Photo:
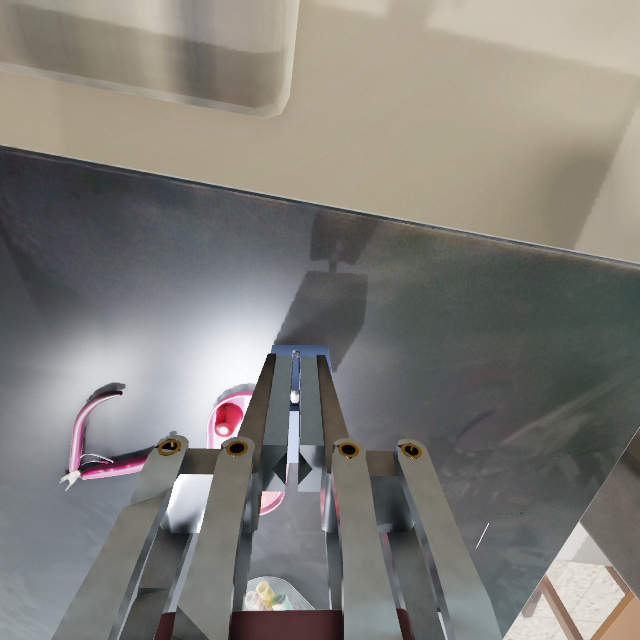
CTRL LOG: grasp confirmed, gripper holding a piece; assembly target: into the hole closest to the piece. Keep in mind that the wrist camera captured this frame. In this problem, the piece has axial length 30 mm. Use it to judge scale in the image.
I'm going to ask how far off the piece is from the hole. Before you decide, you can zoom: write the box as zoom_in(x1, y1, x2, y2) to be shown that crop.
zoom_in(260, 330, 360, 430)
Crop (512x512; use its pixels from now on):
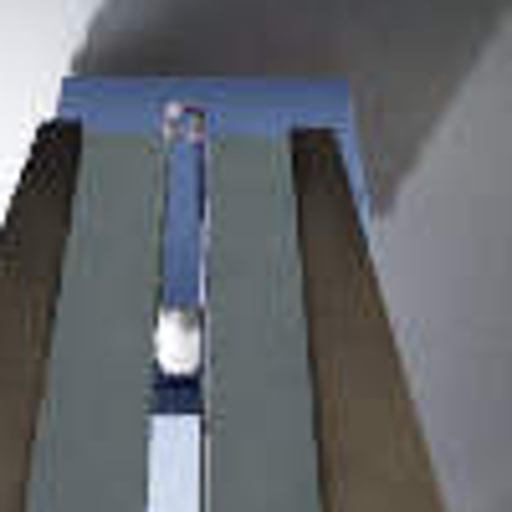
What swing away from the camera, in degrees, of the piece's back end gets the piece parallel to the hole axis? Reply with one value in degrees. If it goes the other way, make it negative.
-2
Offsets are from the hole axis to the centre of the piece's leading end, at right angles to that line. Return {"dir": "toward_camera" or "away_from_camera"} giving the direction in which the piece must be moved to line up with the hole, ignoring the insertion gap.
{"dir": "away_from_camera"}
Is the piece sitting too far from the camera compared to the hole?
No
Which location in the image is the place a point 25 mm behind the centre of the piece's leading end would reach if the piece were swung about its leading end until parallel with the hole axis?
x=181, y=149
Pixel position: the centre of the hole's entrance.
x=182, y=384
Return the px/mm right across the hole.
10.0
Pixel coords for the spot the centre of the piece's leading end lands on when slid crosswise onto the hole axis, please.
x=182, y=363
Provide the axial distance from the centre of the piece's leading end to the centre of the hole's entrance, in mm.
3 mm
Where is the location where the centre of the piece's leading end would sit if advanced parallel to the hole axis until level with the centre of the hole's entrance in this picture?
x=179, y=394
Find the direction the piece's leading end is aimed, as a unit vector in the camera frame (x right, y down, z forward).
[-0.04, 0.94, 0.35]
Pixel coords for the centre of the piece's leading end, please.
x=179, y=372
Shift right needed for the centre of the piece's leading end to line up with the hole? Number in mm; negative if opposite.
0
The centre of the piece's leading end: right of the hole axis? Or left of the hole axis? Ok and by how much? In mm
0 mm
